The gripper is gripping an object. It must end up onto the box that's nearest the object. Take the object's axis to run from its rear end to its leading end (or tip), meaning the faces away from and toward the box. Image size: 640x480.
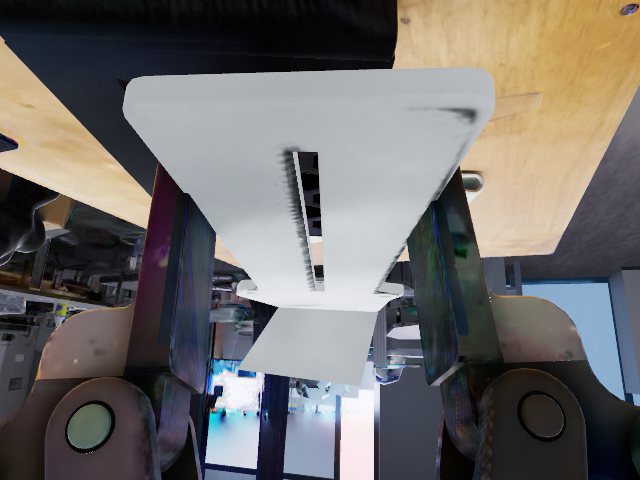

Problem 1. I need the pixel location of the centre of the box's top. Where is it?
(245, 179)
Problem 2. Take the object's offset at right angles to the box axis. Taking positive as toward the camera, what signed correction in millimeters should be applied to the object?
-14.9 mm
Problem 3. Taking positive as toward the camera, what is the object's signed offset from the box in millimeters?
+14.9 mm
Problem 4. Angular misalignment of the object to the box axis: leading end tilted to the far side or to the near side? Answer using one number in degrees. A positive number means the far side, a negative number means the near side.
0
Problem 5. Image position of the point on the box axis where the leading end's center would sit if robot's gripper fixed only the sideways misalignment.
(237, 264)
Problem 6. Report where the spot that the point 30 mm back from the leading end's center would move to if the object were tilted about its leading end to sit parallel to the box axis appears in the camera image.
(323, 366)
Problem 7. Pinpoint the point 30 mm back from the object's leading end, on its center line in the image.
(324, 366)
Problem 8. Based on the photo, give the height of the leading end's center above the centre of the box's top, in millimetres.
29.6 mm
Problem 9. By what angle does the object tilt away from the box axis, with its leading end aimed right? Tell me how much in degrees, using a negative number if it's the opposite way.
0
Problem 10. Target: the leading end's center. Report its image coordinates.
(327, 259)
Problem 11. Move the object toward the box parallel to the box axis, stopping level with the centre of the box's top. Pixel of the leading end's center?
(330, 166)
